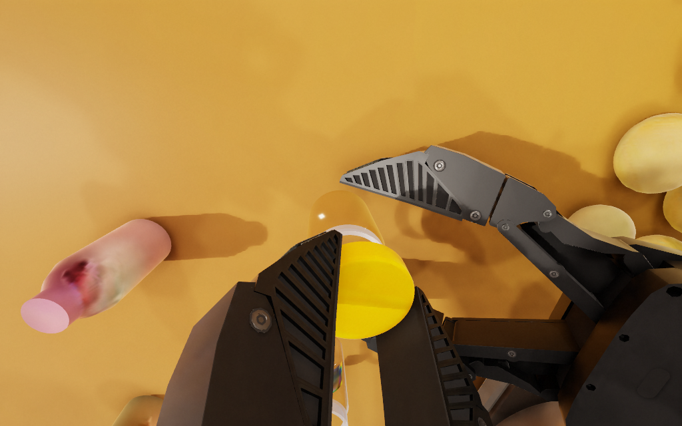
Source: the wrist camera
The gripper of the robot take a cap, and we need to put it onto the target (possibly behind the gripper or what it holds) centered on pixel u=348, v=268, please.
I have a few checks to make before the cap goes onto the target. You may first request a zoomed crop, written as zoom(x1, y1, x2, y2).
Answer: zoom(260, 220, 420, 380)
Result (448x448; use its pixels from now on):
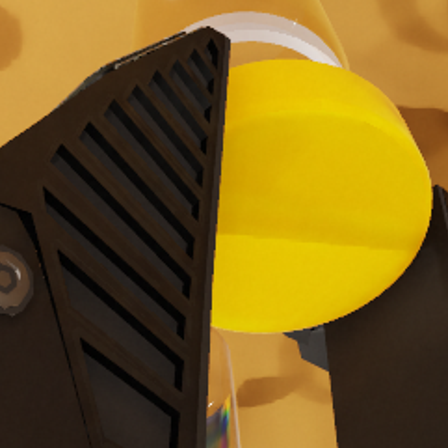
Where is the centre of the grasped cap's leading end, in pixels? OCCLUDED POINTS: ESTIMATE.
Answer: [271, 175]
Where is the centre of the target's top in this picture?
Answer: [246, 135]
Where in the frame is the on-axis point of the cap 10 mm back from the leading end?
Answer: [282, 221]
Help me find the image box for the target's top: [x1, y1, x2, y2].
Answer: [130, 29, 361, 231]
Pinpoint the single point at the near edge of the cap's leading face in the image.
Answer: [249, 57]
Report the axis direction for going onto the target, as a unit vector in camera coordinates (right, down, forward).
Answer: [-0.07, -0.34, 0.94]
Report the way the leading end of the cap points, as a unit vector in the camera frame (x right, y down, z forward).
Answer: [-0.11, -0.45, 0.89]
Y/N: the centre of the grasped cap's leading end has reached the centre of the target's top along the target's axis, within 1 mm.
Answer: No
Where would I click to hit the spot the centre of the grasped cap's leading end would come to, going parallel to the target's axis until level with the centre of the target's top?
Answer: [265, 144]
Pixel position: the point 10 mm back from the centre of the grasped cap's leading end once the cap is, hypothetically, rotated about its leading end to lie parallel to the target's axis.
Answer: [280, 215]
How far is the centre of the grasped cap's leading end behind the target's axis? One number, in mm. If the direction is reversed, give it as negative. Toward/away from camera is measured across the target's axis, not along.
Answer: 2.3
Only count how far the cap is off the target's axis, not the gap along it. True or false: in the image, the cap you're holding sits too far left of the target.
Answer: False
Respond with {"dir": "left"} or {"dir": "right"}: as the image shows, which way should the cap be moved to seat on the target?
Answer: {"dir": "left"}
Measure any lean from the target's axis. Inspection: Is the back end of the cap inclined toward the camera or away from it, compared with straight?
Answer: The back end is inclined 7° away from the camera.
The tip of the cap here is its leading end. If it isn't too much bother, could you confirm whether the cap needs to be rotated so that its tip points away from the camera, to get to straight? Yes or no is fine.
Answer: Yes
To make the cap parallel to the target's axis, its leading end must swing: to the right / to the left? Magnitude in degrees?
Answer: Right, 1°
